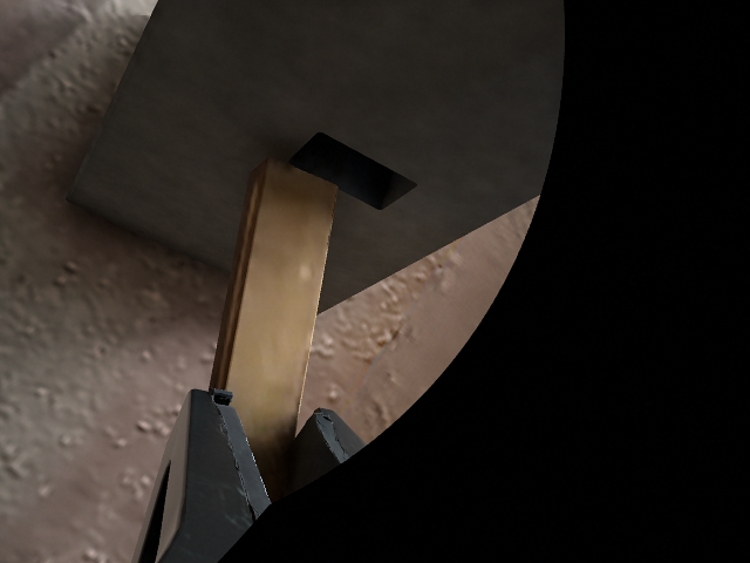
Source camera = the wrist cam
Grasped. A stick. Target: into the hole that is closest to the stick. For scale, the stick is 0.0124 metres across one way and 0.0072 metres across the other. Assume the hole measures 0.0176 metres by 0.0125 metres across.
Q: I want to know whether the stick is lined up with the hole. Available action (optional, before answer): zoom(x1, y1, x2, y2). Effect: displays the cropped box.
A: zoom(100, 10, 540, 450)
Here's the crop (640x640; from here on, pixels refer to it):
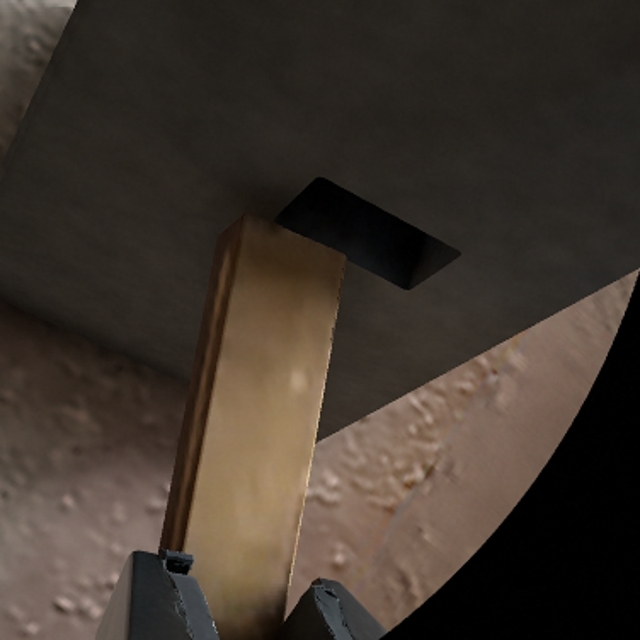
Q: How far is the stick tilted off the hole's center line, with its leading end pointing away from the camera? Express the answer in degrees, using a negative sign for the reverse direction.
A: -4
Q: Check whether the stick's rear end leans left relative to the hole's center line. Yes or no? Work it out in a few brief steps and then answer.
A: Leading end at (283, 240)
30 mm back along its center line: (235, 514)
If it were straight, that would be at (190, 496)
The difference has a component of 48.4 px right
At about 10.27 px/mm, that's 48.4 / 10.27 = 4.7 mm
Its rear end leans asin(4.7 / 30) = 9° that way, so its leading end points left
Answer: No
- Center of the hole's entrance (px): (366, 236)
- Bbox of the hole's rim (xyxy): [271, 174, 464, 291]
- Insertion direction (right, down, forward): [0.26, -0.88, 0.40]
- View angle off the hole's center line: 60 deg
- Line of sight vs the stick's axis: 66 deg
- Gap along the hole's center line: 2.7 mm
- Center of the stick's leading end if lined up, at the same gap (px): (359, 258)
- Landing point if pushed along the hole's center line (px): (290, 219)
